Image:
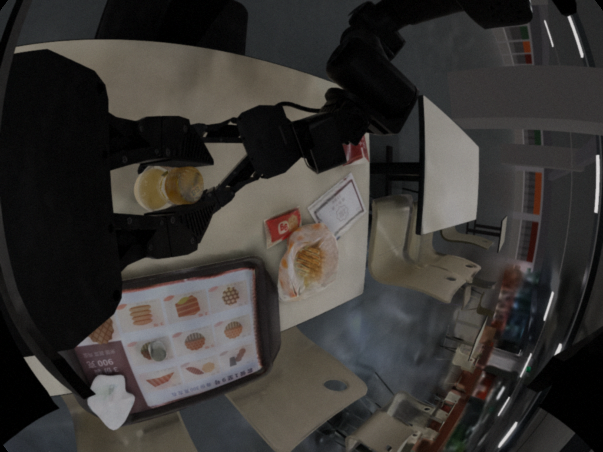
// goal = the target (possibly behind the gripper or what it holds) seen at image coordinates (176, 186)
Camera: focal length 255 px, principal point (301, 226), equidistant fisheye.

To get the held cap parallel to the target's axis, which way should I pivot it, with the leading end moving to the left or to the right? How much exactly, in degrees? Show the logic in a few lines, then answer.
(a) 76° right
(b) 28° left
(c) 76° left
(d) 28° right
Leading end at (178, 186)
10 mm back along its center line: (186, 185)
If it were straight, that would be at (181, 185)
The difference has a component of 5.6 px to the right
At about 1.18 px/mm, that's 5.6 / 1.18 = 4.7 mm
Its tail end leans asin(4.7 / 10) = 28° that way, so its leading end points to the left
Final answer: d
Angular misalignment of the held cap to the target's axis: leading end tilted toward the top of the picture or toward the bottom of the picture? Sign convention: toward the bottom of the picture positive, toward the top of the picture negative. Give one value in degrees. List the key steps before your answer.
Leading end at (178, 186)
10 mm back along its center line: (186, 185)
If it were straight, that would be at (181, 185)
The difference has a component of 0.2 px toward the top of the picture
At about 1.25 px/mm, that's 0.2 / 1.25 = 0.2 mm
Its tail end leans asin(0.2 / 10) = 1° that way, so its leading end points toward the bottom of the picture
Final answer: +1
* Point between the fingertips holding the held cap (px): (199, 184)
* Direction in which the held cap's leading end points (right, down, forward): [-0.93, -0.04, 0.36]
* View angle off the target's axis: 12°
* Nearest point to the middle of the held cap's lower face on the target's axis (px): (178, 186)
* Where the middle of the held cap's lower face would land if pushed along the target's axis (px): (176, 186)
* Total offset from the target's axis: 0.4 mm
